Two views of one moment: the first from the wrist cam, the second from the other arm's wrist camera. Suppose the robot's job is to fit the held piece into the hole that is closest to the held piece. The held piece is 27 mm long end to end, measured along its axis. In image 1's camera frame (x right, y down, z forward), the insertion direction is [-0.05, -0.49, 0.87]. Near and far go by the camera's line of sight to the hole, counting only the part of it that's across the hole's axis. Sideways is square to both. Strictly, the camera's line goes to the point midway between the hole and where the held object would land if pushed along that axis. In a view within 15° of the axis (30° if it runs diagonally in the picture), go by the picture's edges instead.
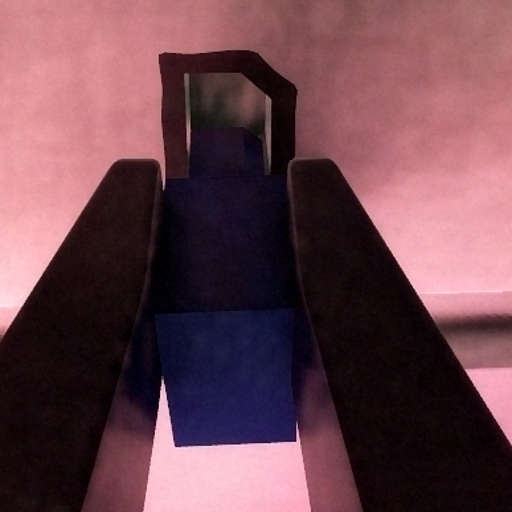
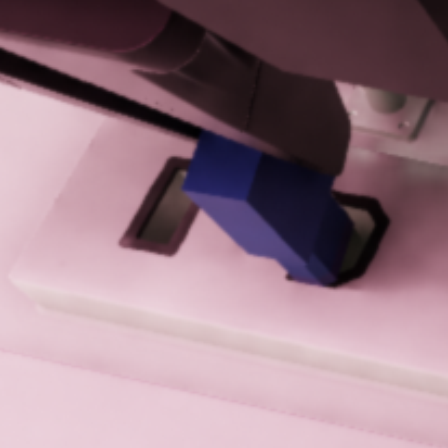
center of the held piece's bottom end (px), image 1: (229, 182)
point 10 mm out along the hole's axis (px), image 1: (230, 192)
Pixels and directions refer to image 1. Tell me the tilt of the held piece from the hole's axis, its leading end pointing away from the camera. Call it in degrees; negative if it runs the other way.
-7
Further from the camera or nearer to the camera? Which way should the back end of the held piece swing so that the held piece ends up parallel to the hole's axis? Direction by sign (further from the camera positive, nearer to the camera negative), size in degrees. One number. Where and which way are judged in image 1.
-7
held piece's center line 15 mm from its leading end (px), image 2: (276, 192)
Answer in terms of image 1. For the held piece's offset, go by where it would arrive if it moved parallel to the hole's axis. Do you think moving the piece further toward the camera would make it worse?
No
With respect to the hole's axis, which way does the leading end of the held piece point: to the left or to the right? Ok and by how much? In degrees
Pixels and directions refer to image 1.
1 degree right
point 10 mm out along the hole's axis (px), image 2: (313, 198)
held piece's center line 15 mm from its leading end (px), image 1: (230, 283)
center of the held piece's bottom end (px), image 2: (327, 248)
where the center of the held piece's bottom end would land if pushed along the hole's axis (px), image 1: (229, 171)
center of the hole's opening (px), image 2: (341, 240)
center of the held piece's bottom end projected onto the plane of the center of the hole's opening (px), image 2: (333, 257)
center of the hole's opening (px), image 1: (229, 141)
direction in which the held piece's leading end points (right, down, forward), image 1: [-0.04, -0.60, 0.80]
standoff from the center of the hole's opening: 2.1 mm
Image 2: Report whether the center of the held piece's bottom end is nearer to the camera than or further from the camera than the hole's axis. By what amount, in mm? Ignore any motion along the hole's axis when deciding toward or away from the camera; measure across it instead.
2.8 mm nearer
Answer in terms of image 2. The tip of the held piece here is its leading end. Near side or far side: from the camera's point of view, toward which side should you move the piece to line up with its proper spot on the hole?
Far side
